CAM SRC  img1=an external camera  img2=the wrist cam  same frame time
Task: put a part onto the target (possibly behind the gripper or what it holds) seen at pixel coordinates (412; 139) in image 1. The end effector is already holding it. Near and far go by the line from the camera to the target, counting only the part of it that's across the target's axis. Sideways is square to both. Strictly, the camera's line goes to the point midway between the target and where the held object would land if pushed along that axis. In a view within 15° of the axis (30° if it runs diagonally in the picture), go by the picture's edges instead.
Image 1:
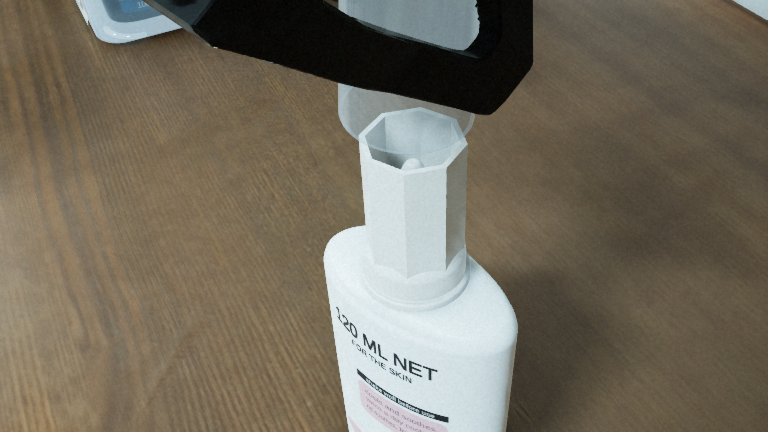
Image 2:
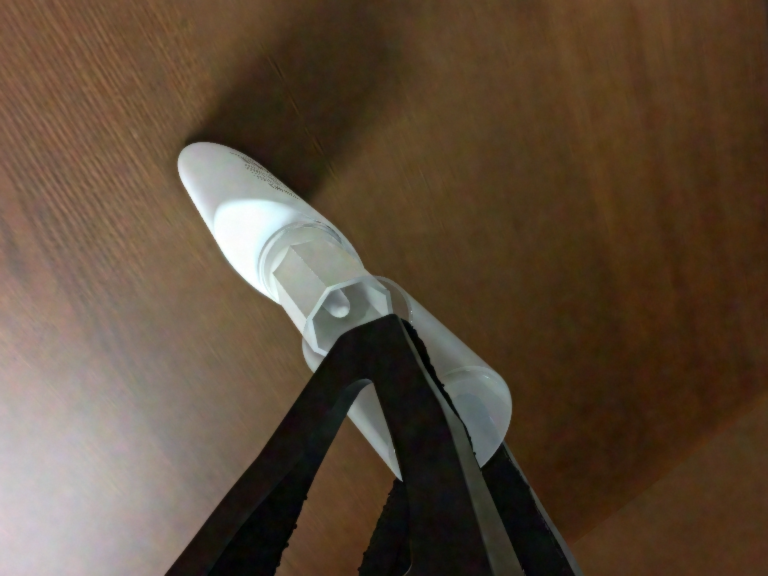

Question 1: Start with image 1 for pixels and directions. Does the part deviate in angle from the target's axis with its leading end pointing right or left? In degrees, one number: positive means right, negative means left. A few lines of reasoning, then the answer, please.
Leading end at (406, 109)
20 mm back along its center line: (410, 36)
If it were straight, that would be at (404, 33)
The difference has a component of 6.2 px right
At about 4.67 px/mm, that's 6.2 / 4.67 = 1.3 mm
Its rear end leans asin(1.3 / 20) = 4° that way, so its leading end points left
Answer: -4

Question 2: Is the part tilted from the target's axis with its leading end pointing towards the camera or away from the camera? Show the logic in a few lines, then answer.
If it were straight, the part would be seen about 54° from end-on
It's seen about 52° from end-on
Its rear end leans 54 - 52 = 2° towards the camera, so its leading end points away from the camera
Answer: away

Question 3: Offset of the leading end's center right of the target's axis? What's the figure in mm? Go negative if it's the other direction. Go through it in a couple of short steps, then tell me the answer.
Leading end at (406, 109), target at (412, 139)
Gap along the axis ≈ 8.0 mm
Pushed straight on, it lands at (407, 137)
Its miss has a component of 5.1 px left
Scale that way ≈ 4.22 px/mm
Offset = 5.1 / 4.22 = 1.2 mm
Answer: -1.2

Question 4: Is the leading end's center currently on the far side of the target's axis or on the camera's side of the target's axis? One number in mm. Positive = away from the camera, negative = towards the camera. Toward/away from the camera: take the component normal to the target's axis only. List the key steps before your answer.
Image 1: leading end at (406, 109), target at (412, 139)
Image 2: leading end at (359, 331), target at (352, 321)
Let g be the gap along the axis, d the offset away from image 1's camera, and s the offset to the right in image 1
s ≈ -1.2 mm
In image 1 it looks 6.9 mm out along the axis: 0.79 g + 0.62 d = 6.9
In image 2 it looks 3.1 mm out along the axis: 0.54 g - 0.65 d + 0.53 s = 3.1
Solving: g = 8.0 mm, d = 0.9 mm
Answer: 0.9

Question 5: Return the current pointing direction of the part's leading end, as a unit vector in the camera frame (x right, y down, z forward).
[-0.02, 0.70, 0.72]

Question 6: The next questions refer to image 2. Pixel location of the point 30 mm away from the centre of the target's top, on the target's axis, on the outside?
(398, 373)

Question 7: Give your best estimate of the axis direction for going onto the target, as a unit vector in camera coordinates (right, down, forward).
[-0.40, -0.37, 0.84]

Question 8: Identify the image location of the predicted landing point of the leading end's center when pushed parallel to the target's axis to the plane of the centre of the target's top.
(348, 318)
